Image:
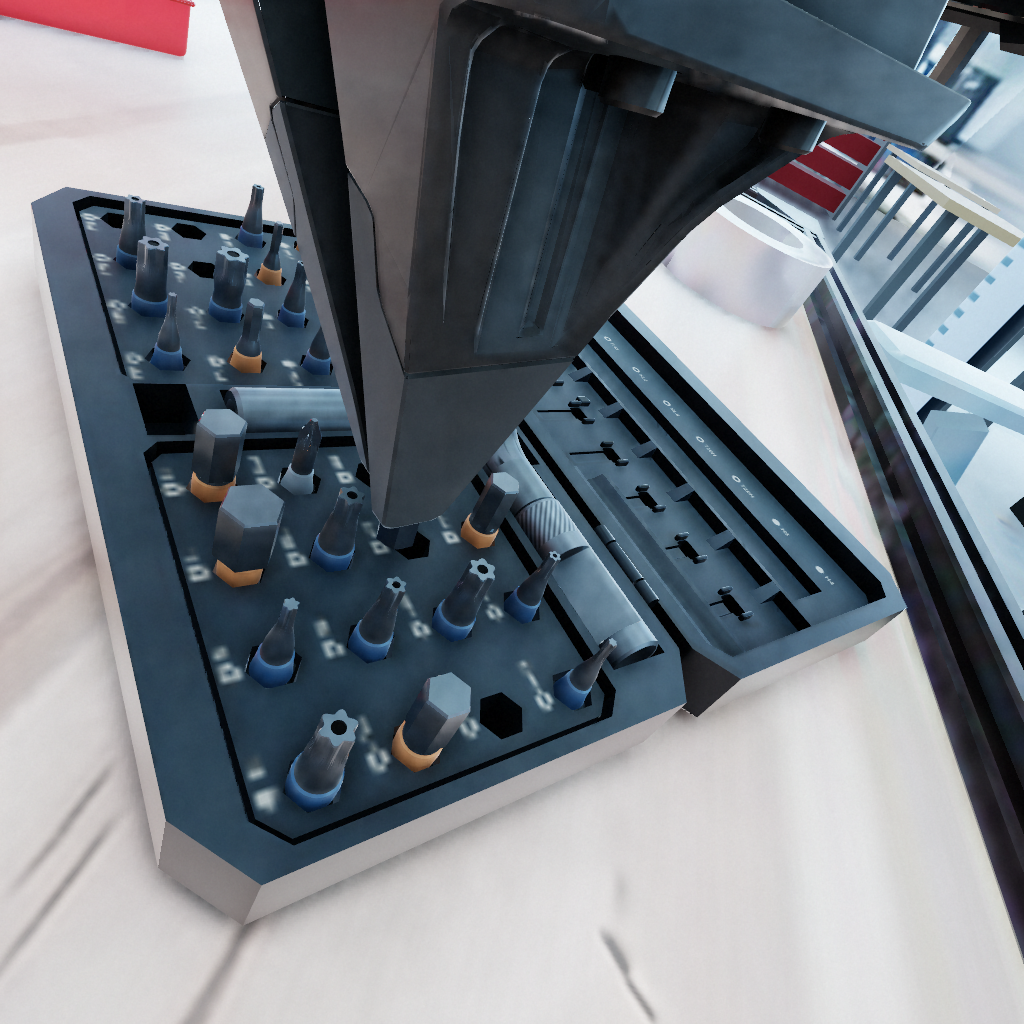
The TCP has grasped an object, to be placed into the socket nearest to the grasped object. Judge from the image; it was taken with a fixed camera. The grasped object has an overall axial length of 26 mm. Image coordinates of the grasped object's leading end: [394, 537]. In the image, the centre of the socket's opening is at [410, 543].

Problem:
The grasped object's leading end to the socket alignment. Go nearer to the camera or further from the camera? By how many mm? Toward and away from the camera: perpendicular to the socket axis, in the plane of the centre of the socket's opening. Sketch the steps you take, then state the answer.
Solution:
Leading end at [394, 537], socket at [410, 543]
Gap along the axis ≈ 2.8 mm
Pushed straight in, it lands at [390, 548]
Its miss has a component of 12.3 px nearer to the camera
Scale that way ≈ 3.94 px/mm
Offset = 12.3 / 3.94 = 3.1 mm
Answer: further, 3.1 mm

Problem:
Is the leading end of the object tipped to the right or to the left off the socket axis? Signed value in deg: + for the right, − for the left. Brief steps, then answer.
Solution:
Leading end at [394, 537]
10 mm back along its center line: [406, 494]
If it were straight, that would be at [411, 498]
The difference has a component of 5.6 px to the left
At about 6.05 px/mm, that's 5.6 / 6.05 = 0.9 mm
Its tail end leans asin(0.9 / 10) = 5° that way, so its leading end points to the right
Answer: +5
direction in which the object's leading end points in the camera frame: [-0.31, 0.74, 0.59]
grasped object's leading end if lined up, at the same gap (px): [415, 533]
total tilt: 6 degrees
